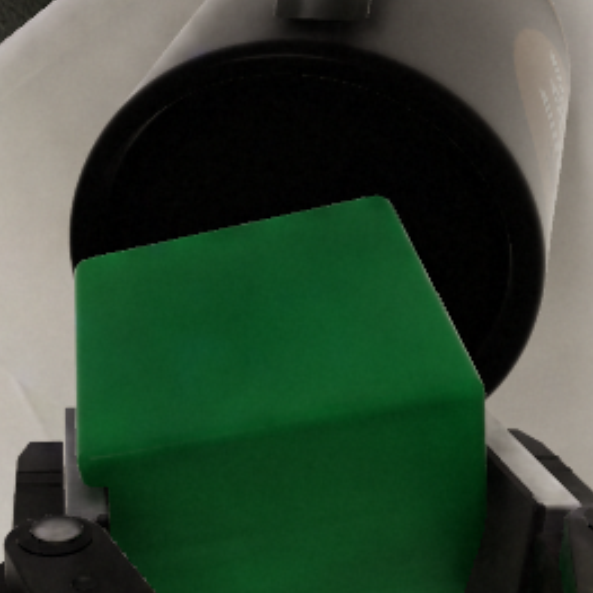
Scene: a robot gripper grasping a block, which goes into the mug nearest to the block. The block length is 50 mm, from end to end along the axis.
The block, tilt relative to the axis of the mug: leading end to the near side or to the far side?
far side
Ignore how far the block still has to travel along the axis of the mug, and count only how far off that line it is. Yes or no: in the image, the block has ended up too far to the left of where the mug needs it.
Yes
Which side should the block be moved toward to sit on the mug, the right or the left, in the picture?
right
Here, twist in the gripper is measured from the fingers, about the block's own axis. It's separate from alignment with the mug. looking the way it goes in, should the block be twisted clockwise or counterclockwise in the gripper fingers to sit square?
clockwise
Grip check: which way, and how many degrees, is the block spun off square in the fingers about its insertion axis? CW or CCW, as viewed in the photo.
CCW 12°
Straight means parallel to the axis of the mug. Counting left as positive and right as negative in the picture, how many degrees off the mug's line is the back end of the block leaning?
-21°
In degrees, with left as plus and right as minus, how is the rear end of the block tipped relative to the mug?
-21°
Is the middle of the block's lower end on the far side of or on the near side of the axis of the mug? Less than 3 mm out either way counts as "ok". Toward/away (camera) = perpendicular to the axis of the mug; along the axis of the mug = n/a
ok
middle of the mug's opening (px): (283, 282)
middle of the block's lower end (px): (247, 348)
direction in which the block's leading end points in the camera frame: [0.02, -0.62, 0.79]
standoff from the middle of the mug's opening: 22 mm
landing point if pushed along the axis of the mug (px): (276, 284)
